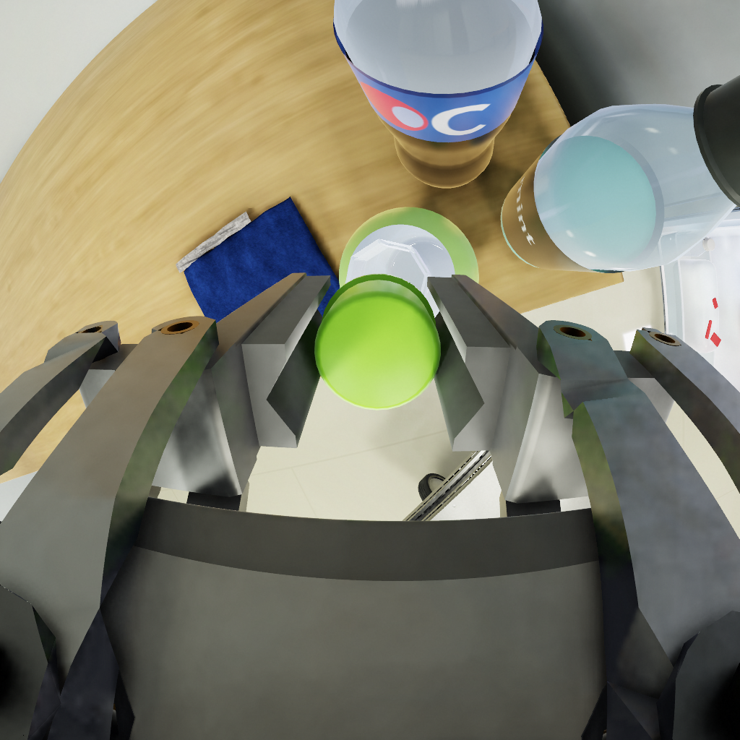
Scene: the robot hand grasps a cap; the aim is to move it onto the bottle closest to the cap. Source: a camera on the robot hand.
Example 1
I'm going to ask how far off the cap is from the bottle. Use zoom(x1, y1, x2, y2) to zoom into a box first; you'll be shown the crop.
zoom(250, 180, 520, 450)
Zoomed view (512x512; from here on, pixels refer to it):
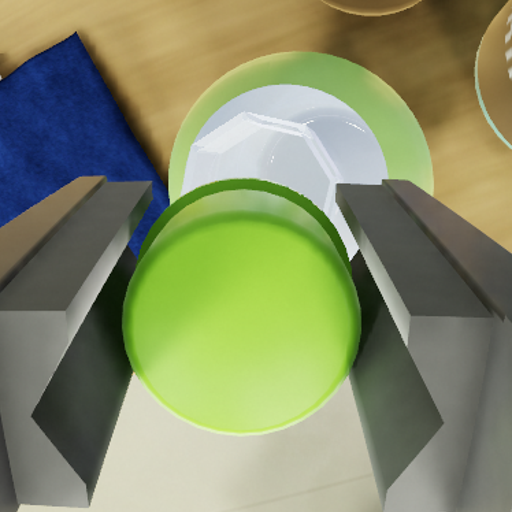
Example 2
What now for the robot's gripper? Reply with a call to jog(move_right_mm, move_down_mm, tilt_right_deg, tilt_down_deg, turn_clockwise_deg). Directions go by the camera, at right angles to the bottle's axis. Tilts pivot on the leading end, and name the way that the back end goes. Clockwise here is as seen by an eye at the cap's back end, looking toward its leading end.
jog(0.4, -13.7, -9, -5, 0)
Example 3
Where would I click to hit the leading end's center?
[243, 284]
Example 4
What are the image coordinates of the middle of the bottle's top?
[257, 192]
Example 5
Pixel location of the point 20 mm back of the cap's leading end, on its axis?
[241, 326]
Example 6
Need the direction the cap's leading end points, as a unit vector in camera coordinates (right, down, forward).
[0.04, -0.37, 0.93]
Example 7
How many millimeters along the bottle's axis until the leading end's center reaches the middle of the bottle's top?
Hard to tell from nearly end-on: roughly 1 to 13 mm. A look from the side would help.
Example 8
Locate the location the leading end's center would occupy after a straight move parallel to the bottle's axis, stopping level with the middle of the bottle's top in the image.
[254, 274]
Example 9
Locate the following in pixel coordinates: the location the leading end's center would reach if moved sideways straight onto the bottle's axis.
[246, 194]
